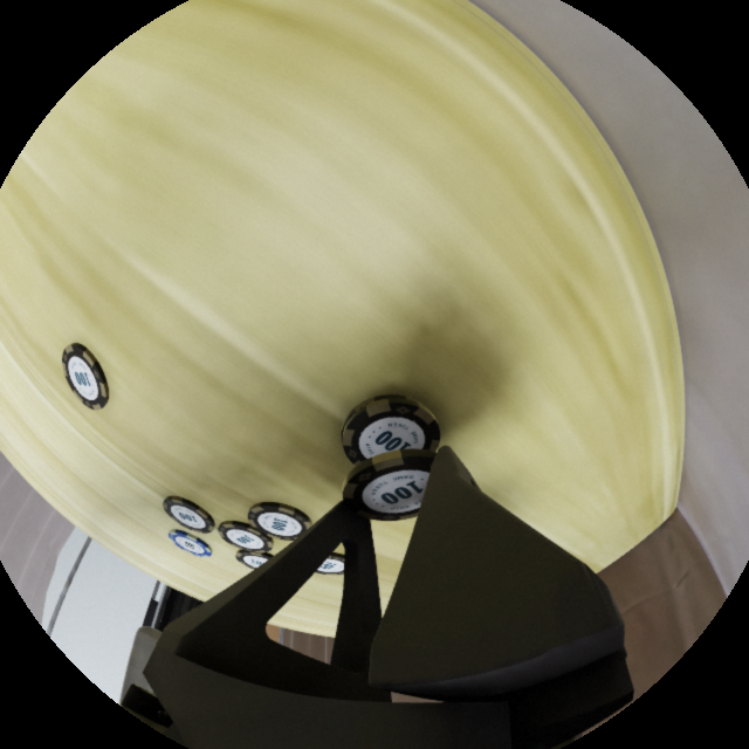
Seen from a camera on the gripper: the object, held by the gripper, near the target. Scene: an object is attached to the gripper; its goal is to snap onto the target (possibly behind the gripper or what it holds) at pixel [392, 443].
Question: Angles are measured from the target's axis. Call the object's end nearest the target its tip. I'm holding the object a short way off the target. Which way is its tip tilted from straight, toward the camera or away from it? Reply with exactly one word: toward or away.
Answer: toward

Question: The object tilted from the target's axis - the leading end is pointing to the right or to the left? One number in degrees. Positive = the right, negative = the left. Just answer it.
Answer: -2

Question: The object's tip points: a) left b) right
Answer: a

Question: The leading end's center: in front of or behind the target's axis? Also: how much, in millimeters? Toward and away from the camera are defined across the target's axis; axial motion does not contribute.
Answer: behind, 0.5 mm
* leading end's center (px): (400, 486)
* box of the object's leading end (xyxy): [342, 448, 455, 514]
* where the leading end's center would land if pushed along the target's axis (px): (394, 444)
